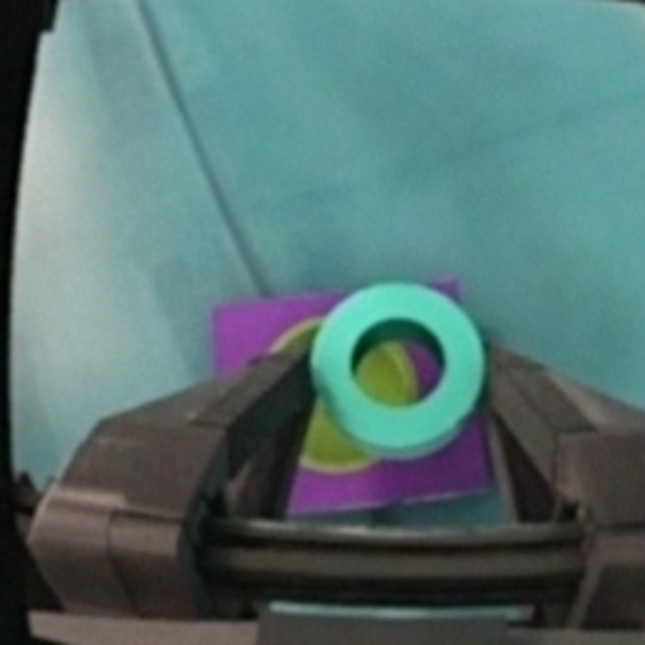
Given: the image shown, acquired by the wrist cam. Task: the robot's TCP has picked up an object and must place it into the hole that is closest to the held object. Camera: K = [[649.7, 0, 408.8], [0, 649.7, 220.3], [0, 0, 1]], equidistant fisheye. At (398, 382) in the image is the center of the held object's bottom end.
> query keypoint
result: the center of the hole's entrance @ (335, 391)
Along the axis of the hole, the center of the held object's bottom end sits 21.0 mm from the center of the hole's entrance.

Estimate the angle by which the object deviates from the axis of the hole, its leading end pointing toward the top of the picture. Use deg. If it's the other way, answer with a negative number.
-4

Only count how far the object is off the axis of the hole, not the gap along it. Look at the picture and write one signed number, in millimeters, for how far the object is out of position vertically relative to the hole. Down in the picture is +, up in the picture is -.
+1 mm

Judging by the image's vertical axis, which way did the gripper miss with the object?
Down
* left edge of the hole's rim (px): (264, 389)
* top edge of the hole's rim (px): (337, 323)
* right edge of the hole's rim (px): (407, 392)
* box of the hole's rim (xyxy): [265, 323, 407, 462]
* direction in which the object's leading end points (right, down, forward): [-0.01, 0.50, 0.86]
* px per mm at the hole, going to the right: 3.2
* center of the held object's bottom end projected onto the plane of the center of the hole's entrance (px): (399, 397)
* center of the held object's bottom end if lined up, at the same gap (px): (327, 376)
